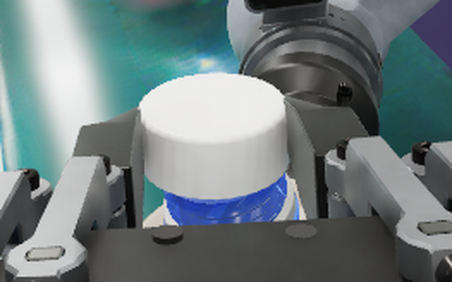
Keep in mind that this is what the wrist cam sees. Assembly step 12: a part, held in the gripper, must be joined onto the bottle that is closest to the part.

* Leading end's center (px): [215, 159]
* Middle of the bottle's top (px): [220, 162]
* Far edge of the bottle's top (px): [212, 126]
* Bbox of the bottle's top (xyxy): [162, 124, 278, 203]
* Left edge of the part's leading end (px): [140, 165]
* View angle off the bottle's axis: 51°
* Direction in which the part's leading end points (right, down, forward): [0.07, 0.97, 0.24]
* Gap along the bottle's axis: 6 mm
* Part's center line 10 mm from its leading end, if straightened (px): [208, 126]
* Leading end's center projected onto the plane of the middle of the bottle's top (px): [219, 178]
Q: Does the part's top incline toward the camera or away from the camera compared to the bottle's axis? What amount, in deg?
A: 9° away
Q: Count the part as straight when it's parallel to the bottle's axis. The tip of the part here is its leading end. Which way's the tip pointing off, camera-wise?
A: Toward the camera.
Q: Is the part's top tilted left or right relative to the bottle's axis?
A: Right
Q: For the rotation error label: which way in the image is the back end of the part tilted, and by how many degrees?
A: Right, 8°
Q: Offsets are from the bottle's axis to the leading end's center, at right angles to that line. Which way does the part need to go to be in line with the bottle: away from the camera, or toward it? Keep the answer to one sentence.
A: It needs to go away from the camera.
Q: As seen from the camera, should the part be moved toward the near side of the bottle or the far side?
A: far
